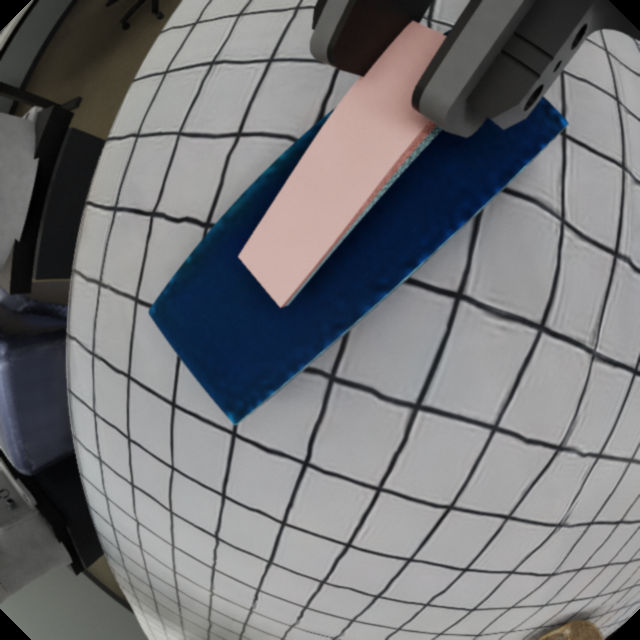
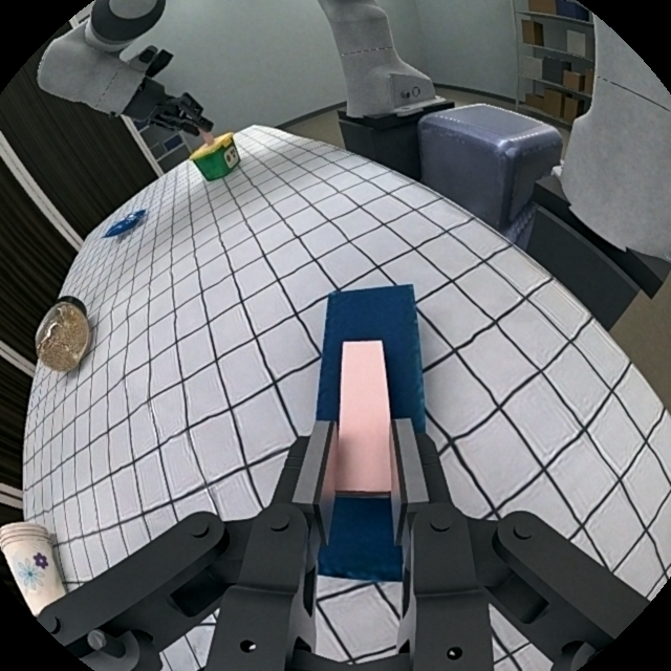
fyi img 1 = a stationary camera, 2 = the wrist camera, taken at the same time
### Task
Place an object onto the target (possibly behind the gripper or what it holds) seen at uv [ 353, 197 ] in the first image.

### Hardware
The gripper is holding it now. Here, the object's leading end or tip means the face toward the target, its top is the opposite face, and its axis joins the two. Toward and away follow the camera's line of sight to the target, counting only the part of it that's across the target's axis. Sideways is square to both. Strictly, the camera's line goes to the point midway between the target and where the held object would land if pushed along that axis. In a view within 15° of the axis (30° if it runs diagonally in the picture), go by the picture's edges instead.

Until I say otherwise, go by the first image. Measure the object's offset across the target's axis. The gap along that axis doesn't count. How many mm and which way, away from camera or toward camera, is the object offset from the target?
2.0 mm away from the camera.
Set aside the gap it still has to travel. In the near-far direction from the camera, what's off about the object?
It's too far from the camera.
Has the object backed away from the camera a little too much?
Yes
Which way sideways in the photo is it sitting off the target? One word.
right
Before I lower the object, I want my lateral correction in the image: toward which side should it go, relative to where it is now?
The left.
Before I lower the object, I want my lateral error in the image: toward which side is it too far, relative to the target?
The right.
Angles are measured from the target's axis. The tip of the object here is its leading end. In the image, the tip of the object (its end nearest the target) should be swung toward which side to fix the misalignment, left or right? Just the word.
left
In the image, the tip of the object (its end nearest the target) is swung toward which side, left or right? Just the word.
right
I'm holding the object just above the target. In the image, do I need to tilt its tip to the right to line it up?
No
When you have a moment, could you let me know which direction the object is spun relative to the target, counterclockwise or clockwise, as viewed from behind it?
Counterclockwise
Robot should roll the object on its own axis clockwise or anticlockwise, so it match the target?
clockwise
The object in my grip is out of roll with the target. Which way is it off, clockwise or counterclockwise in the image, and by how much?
Counterclockwise, by 3°.
